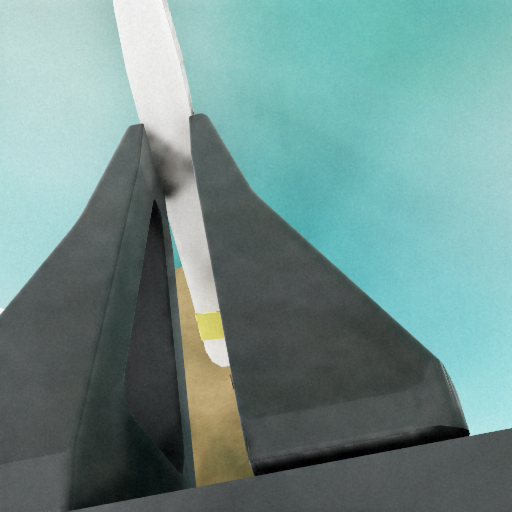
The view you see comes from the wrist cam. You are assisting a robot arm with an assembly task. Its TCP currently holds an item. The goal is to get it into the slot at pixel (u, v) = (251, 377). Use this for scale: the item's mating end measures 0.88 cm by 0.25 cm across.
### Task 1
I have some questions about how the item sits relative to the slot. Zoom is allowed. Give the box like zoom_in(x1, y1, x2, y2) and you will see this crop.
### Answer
zoom_in(150, 280, 290, 420)
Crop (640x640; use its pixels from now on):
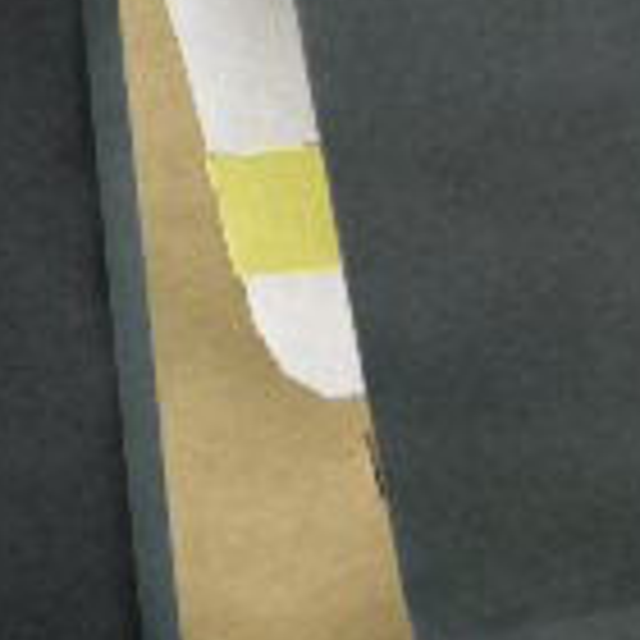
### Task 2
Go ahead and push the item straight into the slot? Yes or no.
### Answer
No. Swing the item's back end 3 degrees closer to the camera, pivoting on its leading end. Turn it 6 degrees counterclockwise, as seen from its back end. Move the item 5.3 mm right and 5.3 mm closer to the camera. Then guide it straight in.
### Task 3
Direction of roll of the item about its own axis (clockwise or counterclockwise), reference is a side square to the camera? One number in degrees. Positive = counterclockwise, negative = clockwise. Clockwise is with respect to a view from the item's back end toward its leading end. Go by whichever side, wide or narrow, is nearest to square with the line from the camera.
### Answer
-12
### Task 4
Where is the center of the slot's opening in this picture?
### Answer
(464, 447)
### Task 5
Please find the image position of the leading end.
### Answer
(348, 381)
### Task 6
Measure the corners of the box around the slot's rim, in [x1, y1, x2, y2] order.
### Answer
[362, 394, 569, 501]
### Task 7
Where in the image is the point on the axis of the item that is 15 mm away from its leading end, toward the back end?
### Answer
(299, 187)
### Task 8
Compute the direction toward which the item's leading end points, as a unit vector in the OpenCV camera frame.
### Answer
[0.14, 0.79, 0.60]
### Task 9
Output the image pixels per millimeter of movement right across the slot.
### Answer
18.1
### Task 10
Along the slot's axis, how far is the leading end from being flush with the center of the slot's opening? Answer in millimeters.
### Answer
1.8 mm
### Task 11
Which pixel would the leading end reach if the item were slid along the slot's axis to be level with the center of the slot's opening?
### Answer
(354, 401)
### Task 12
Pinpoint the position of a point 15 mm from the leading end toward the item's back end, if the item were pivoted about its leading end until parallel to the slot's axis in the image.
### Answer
(297, 200)
